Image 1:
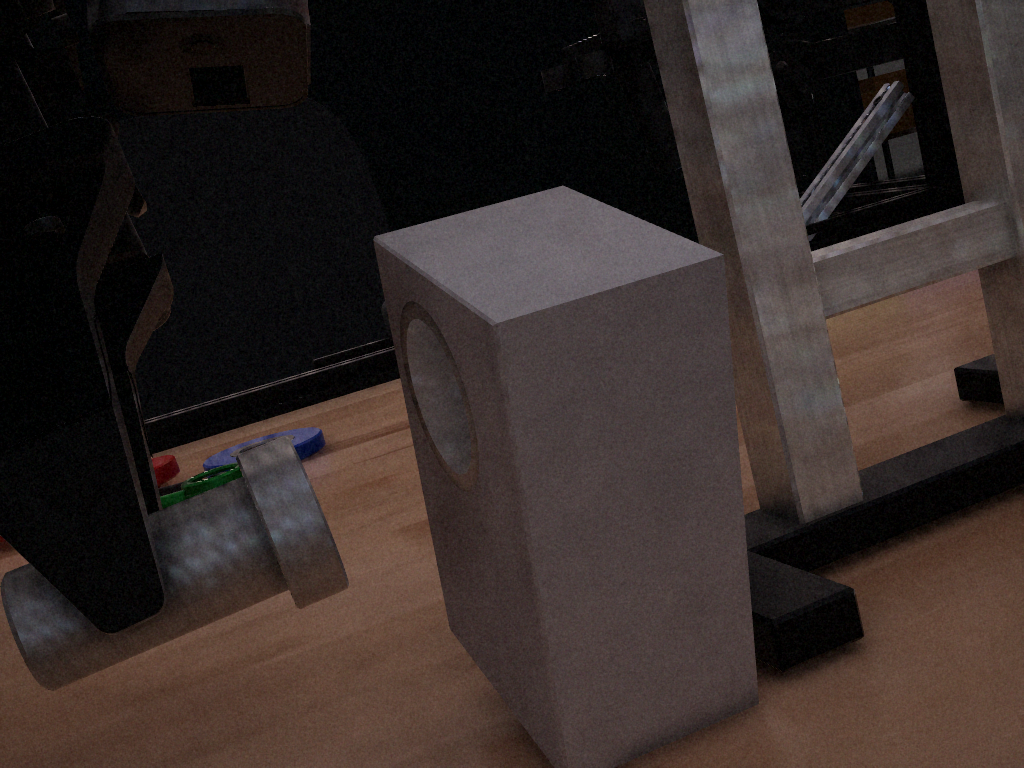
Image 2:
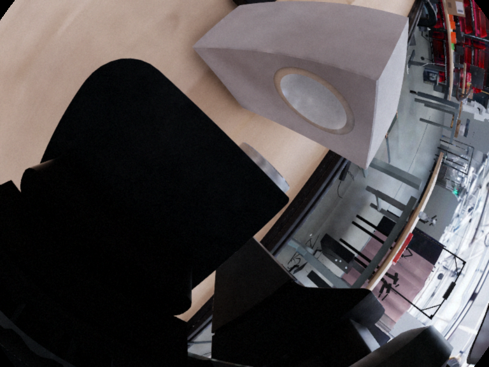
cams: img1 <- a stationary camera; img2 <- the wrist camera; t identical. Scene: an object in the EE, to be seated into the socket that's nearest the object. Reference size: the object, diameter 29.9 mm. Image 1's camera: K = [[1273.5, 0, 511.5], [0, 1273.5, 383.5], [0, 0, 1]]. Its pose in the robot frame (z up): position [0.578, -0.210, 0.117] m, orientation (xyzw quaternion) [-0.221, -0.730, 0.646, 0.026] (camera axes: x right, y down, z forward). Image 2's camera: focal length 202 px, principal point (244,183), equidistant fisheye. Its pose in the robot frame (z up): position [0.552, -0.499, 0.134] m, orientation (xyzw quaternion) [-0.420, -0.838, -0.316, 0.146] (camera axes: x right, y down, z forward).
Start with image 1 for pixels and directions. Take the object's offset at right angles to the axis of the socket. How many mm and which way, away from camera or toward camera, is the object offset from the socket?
8 mm toward the camera.
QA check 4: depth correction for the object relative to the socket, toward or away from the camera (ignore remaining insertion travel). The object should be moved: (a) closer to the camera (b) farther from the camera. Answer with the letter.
b
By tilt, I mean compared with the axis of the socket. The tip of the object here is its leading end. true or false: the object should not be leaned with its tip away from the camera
false
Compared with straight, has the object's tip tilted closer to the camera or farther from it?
Closer to the camera.
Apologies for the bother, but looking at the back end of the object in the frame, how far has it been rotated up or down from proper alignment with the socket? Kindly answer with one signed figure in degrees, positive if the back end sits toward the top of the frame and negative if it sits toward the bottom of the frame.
-4.2°
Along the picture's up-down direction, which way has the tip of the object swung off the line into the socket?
Upward
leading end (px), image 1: (318,511)
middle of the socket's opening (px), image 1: (437,397)
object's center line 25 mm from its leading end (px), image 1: (186,566)
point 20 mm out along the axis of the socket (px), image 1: (341,427)
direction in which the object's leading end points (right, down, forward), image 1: [0.90, -0.37, 0.22]
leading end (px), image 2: (266,165)
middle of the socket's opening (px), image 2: (312,103)
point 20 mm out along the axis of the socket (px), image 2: (284,140)
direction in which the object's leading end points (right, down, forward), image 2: [0.70, -0.71, -0.03]
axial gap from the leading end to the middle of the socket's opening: 30 mm
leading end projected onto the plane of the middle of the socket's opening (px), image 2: (303,115)
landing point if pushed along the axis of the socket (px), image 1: (470,459)
